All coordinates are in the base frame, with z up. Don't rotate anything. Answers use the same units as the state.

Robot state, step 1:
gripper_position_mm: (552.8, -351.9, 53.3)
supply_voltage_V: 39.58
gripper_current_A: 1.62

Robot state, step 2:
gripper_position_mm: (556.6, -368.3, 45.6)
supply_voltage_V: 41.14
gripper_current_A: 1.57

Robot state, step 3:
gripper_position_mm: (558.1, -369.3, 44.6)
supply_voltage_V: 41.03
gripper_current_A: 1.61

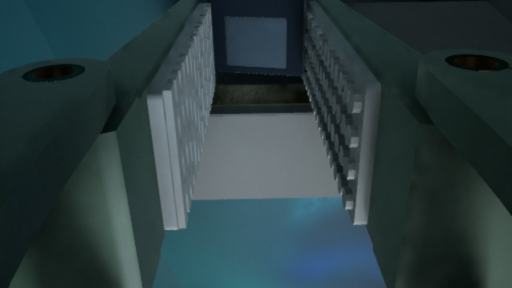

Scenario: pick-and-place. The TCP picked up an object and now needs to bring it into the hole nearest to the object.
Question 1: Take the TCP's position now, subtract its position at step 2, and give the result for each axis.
(1.5, -1.0, -1.0)

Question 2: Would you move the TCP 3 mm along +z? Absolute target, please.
(558.1, -369.3, 47.6)
